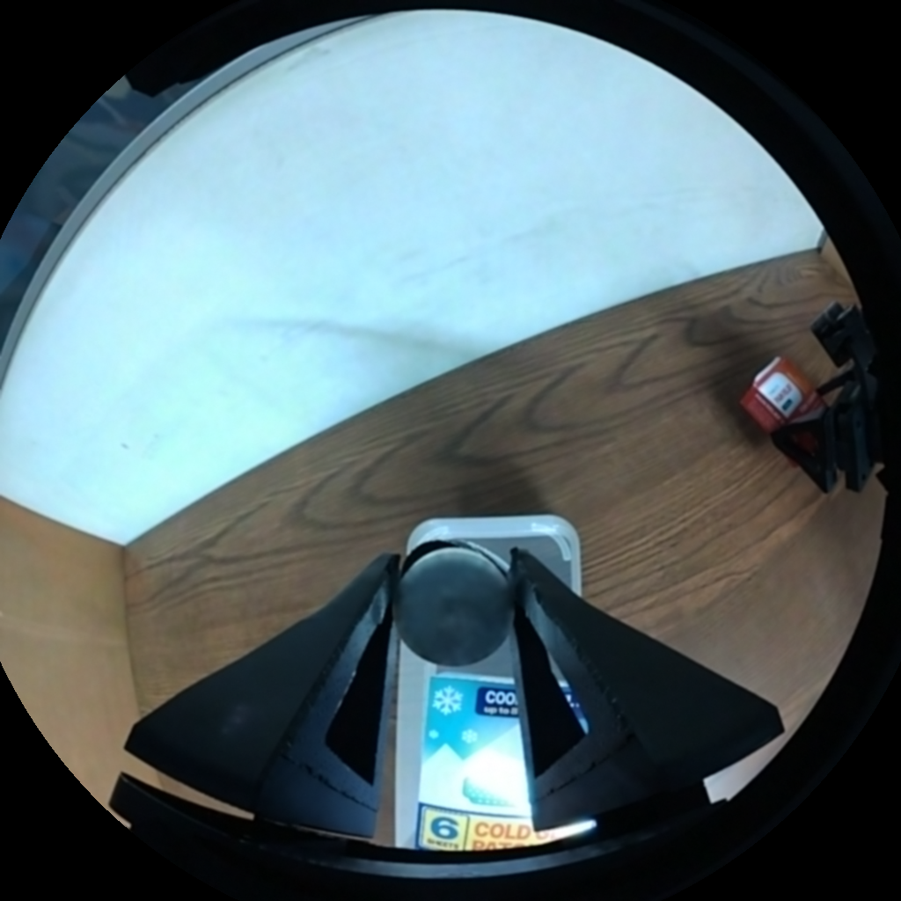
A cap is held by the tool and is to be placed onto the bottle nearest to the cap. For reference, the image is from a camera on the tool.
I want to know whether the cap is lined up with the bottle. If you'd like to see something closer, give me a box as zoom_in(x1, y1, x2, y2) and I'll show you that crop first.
zoom_in(360, 480, 620, 740)
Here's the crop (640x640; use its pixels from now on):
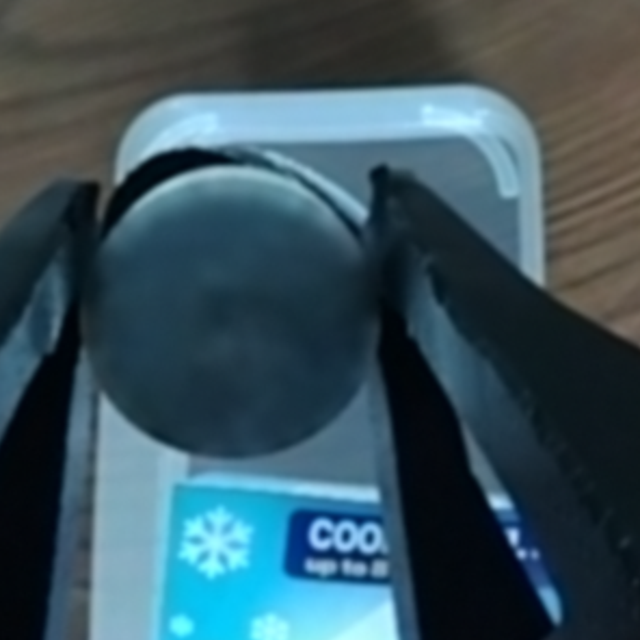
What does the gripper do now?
Tilt the cap's rear end 9.7° up in the image and 15.6° away from the camera, pivoting on its leading end. Shift the cap 6.4 mm up in the image and 9.1 mm away from the camera. Then guide it straight on.
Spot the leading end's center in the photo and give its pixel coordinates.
(230, 296)
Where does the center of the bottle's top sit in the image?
(185, 238)
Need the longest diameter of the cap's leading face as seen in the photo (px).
264 px
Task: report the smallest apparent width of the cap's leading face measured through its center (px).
250 px
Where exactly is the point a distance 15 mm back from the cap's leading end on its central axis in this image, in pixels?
(230, 326)
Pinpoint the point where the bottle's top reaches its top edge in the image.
(197, 143)
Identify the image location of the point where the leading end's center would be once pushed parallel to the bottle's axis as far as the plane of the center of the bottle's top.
(248, 295)
